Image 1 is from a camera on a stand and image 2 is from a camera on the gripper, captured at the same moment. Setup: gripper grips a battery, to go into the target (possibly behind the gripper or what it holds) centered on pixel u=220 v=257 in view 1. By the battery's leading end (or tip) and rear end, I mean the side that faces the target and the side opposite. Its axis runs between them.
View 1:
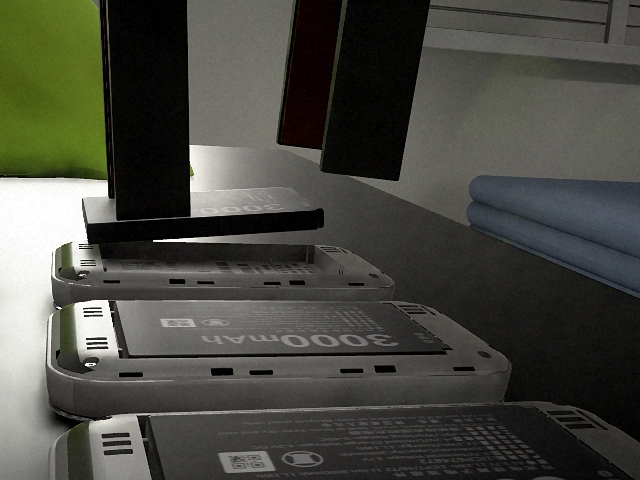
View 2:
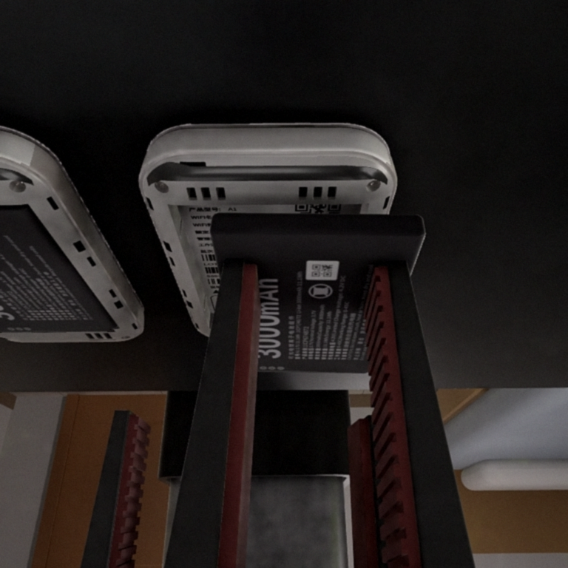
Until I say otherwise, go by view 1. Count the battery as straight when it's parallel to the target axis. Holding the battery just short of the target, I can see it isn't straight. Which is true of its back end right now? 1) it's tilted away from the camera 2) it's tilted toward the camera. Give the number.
2
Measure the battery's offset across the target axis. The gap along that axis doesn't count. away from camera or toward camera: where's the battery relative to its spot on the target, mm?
away from camera, 11 mm
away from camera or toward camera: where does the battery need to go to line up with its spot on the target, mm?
toward camera, 11 mm
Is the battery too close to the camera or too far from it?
Too far
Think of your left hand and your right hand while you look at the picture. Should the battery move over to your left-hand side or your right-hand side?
It should move over to the right-hand side.
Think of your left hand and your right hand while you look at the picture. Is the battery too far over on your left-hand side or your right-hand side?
It's too far over on the left-hand side.
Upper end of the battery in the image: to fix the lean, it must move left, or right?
right
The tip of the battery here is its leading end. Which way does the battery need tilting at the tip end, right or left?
Left
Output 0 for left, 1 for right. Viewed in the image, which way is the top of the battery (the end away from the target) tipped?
0
